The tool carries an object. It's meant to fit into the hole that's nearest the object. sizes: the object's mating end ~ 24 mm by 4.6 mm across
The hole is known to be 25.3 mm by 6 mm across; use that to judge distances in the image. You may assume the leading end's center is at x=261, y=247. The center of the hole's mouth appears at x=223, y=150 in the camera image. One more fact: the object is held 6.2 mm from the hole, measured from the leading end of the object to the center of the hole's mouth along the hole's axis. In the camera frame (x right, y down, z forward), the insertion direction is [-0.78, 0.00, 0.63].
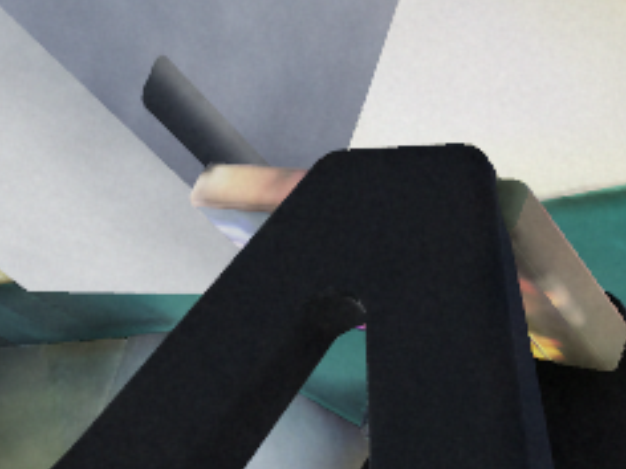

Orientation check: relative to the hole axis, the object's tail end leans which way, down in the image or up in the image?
down
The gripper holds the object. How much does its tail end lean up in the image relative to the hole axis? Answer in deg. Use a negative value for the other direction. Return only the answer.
-5
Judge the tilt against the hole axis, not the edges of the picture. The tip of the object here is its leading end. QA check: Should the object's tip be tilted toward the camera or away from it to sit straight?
The tip should be tilted 3° toward the camera.
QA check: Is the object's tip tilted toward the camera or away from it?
The tip is tilted 3° away from the camera.
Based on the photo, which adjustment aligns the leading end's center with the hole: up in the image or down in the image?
up
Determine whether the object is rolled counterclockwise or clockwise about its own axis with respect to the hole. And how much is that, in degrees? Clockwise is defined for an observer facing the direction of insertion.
0°
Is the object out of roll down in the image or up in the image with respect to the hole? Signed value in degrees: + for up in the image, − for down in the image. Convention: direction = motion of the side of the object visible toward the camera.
0
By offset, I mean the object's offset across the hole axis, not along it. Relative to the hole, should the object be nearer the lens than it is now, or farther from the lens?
Farther
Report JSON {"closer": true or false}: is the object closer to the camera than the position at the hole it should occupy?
{"closer": true}
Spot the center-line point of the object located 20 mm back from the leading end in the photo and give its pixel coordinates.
x=435, y=266
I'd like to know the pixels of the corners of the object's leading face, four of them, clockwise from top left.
x=202, y=158, x=331, y=288, x=314, y=326, x=181, y=200
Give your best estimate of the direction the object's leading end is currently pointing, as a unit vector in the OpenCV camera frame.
[-0.74, -0.10, 0.67]
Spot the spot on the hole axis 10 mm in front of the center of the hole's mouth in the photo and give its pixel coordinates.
x=303, y=144
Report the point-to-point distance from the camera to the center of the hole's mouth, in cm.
13.2 cm
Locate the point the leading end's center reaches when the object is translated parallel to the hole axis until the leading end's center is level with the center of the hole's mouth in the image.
x=212, y=248
